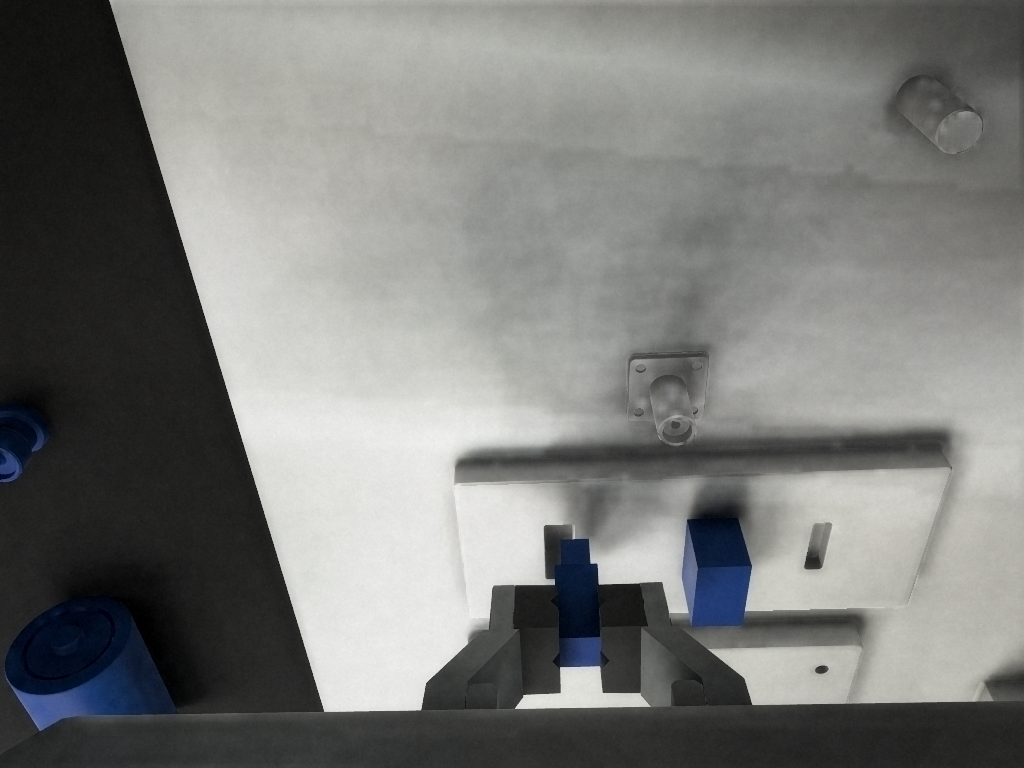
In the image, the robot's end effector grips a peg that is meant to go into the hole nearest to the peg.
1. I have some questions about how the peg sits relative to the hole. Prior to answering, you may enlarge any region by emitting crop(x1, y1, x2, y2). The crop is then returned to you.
crop(450, 460, 680, 690)
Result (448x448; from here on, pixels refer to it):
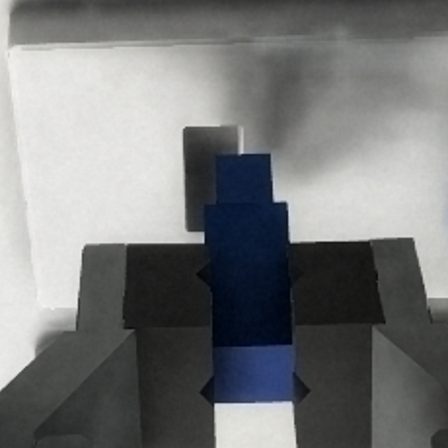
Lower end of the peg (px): (244, 207)
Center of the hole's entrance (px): (213, 180)
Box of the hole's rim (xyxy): [181, 125, 244, 232]
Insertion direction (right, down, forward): [0.01, -0.59, 0.81]
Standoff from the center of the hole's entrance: 8 mm
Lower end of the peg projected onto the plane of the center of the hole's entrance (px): (241, 158)
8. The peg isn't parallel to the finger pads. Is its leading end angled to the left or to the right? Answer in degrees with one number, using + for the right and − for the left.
0
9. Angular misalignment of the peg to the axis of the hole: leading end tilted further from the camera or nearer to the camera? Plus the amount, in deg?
2° further
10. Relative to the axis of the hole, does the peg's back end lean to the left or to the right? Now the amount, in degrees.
1° left
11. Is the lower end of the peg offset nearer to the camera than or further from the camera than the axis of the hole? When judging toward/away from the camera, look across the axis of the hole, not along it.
Nearer
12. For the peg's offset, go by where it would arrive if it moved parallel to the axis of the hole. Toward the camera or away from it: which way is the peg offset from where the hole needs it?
Toward
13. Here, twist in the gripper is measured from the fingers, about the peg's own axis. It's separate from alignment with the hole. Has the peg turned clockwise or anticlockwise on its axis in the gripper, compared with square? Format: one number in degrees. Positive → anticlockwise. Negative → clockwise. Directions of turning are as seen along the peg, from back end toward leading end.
+1
